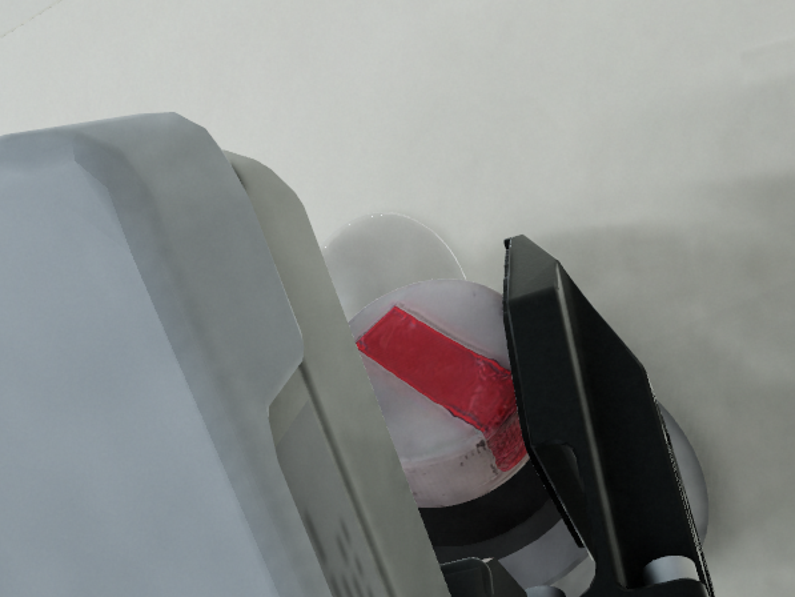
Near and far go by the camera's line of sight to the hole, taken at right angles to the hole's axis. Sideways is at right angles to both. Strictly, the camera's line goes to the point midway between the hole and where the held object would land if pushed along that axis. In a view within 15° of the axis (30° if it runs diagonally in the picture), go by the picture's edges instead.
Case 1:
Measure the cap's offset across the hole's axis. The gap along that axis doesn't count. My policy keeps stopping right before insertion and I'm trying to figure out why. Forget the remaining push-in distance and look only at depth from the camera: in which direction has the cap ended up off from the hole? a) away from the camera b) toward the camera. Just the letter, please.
a

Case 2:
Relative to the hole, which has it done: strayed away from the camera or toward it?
away

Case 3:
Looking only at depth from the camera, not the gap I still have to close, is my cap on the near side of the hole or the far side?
It's on the far side.
